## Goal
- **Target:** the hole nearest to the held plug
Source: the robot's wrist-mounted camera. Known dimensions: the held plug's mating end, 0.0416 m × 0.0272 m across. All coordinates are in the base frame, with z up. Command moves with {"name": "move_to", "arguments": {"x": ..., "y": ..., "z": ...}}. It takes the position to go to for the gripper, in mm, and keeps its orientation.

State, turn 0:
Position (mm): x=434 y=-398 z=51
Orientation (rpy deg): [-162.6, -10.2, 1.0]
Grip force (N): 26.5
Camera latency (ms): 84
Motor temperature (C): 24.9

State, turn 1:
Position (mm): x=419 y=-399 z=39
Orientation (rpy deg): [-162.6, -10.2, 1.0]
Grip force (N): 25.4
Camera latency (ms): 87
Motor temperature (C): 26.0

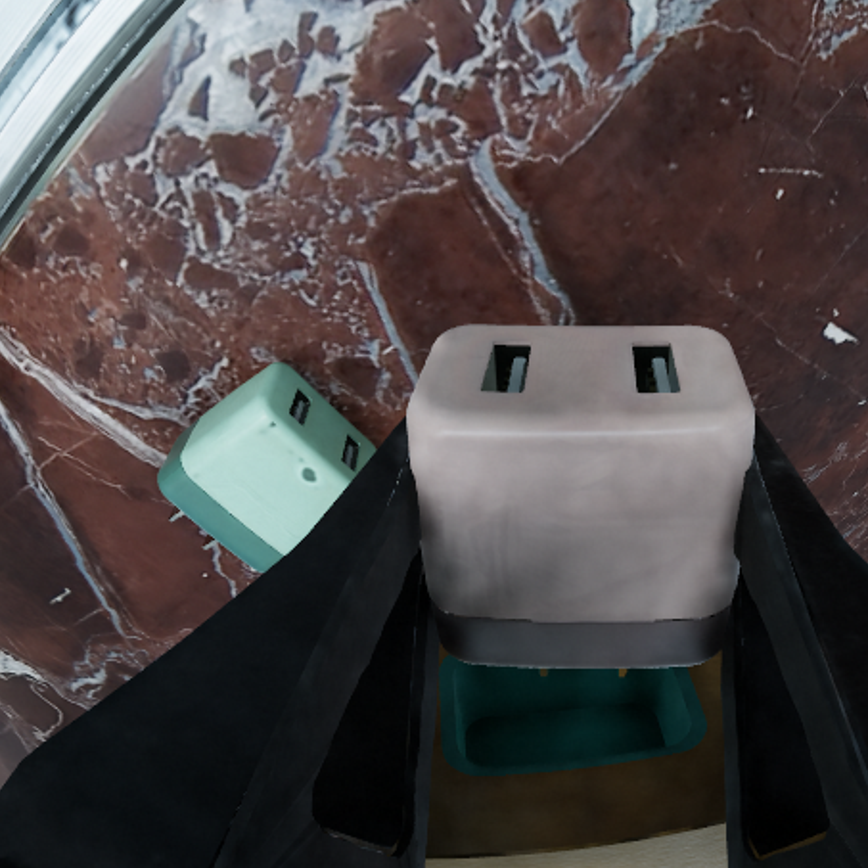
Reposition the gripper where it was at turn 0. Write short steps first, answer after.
Now at x=419 y=-399 z=39
Move by x=15 y=1 z=12
x: 419 + 15 = 434
y: -399 + 1 = -398
z: 39 + 12 = 51
Final answer: {"name": "move_to", "arguments": {"x": 434, "y": -398, "z": 51}}
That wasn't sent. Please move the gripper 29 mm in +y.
{"name": "move_to", "arguments": {"x": 419, "y": -370, "z": 39}}
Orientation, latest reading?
[-162.6, -10.2, 1.0]
